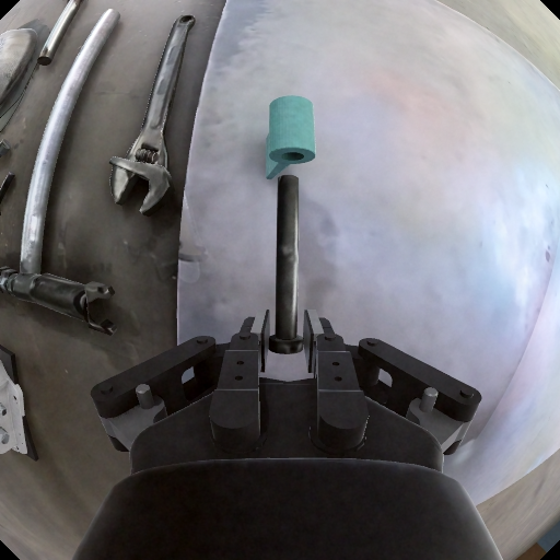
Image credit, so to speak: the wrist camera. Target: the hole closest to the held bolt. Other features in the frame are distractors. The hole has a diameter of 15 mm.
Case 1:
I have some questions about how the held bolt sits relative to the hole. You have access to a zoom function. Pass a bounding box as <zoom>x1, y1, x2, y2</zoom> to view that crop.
<zoom>210, 150, 340, 280</zoom>
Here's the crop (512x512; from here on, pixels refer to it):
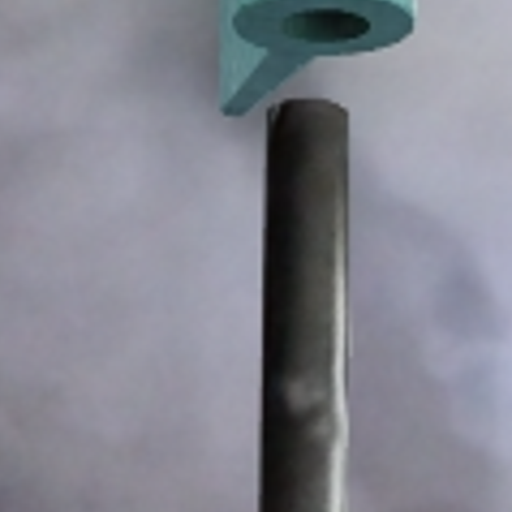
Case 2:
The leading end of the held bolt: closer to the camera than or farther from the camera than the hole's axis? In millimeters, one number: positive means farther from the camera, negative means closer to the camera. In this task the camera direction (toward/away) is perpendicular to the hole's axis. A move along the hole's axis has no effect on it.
-2.0
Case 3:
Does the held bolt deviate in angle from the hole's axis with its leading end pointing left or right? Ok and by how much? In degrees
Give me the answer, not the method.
right, 0.9°
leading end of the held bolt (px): x=307, y=111
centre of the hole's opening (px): x=324, y=26
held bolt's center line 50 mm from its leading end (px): x=304, y=424
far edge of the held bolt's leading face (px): x=308, y=125
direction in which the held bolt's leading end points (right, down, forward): [0.01, -1.00, -0.03]
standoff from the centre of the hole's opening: 15.5 mm
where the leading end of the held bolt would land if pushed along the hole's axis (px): x=306, y=22
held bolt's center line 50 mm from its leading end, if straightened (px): x=309, y=425
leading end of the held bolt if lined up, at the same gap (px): x=325, y=114
